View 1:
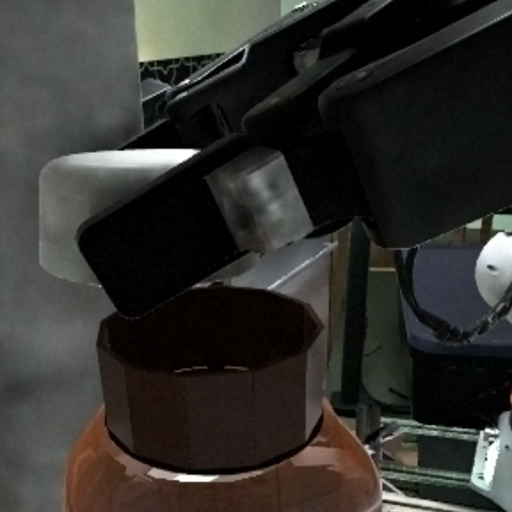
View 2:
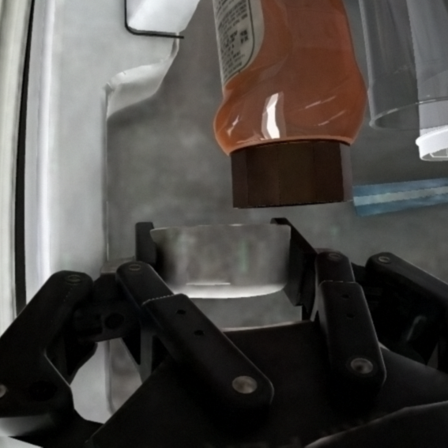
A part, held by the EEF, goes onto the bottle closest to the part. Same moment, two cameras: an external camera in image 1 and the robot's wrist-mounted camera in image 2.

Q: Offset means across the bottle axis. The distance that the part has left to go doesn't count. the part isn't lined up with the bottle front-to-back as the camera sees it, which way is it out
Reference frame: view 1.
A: back, away from the camera
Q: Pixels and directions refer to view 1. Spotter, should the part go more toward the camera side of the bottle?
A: Yes
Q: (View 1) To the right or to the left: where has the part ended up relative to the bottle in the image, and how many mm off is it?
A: To the left, 11.8 mm
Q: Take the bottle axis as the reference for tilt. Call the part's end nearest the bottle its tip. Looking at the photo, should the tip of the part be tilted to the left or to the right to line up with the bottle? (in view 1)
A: To the right.
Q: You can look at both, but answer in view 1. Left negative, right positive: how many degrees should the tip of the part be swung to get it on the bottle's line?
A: 5.0°
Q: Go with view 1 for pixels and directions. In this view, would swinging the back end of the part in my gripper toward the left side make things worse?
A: No
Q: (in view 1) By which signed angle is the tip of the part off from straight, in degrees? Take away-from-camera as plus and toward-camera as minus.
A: -2.7°
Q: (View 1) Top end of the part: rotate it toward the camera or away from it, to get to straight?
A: Toward
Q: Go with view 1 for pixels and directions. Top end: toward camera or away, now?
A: away
